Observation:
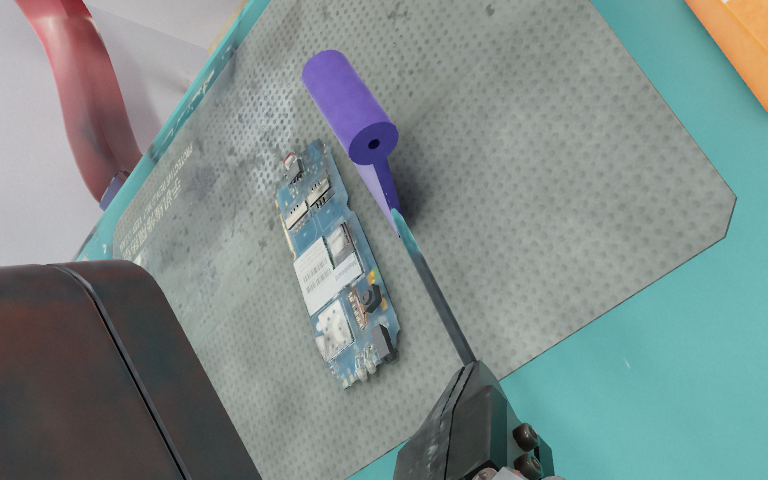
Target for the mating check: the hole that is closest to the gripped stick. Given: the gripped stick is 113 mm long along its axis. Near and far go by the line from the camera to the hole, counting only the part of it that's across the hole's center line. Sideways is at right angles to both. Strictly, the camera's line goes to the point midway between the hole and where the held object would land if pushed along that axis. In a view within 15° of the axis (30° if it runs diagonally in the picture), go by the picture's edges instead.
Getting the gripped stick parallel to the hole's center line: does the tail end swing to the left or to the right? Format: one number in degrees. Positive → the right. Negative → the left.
4.5
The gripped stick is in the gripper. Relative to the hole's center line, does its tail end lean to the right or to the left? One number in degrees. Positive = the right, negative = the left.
-4.5
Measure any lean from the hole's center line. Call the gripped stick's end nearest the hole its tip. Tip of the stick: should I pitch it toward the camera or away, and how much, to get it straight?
Toward, 4.3°
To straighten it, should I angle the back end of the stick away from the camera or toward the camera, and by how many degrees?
Away from the camera, 4.3 degrees
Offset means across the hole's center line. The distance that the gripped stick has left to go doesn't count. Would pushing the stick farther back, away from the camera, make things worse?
Yes
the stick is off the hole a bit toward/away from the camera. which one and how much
away, 1.5 mm
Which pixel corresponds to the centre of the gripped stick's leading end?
(393, 210)
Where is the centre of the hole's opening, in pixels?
(374, 144)
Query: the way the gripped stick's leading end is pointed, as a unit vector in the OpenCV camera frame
[-0.34, -0.72, 0.61]
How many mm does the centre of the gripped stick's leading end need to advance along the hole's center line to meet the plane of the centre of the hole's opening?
26.8 mm
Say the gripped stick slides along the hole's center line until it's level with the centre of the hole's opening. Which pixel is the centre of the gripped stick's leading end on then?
(359, 157)
